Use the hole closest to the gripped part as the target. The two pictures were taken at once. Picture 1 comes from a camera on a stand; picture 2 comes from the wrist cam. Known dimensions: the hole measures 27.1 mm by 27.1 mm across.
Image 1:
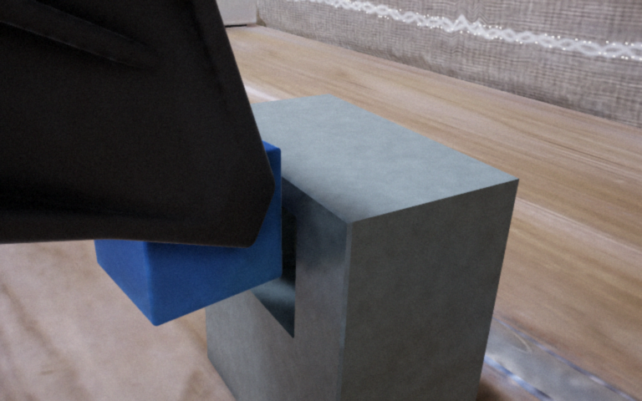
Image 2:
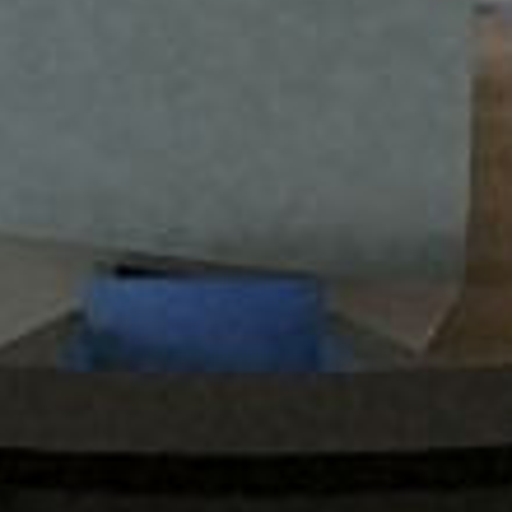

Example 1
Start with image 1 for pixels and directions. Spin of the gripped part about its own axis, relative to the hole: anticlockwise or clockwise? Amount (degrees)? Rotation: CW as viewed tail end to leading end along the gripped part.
anticlockwise, 1°
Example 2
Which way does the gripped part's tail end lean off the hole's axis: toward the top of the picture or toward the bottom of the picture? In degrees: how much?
down, 4°
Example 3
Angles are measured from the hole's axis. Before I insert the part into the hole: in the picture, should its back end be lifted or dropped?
Lifted
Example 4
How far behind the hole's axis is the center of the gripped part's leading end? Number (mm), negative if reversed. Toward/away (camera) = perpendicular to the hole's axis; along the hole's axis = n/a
-7.3
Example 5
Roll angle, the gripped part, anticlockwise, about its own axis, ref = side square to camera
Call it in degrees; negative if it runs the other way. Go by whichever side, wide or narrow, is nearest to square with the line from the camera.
-28
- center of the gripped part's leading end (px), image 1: x=244, y=192
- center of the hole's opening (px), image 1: x=262, y=250
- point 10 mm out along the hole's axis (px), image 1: x=217, y=262
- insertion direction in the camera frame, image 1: [0.85, -0.20, 0.49]
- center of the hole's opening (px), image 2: x=206, y=305
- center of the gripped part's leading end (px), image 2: x=205, y=306
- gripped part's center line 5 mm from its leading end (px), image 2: x=205, y=347
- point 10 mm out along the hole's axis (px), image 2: x=196, y=379
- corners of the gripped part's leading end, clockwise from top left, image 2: x=86, y=275, x=322, y=276, x=309, y=331, x=103, y=331
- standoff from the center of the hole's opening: 4.1 mm
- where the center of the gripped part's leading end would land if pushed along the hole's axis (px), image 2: x=209, y=274
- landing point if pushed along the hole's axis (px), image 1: x=263, y=188
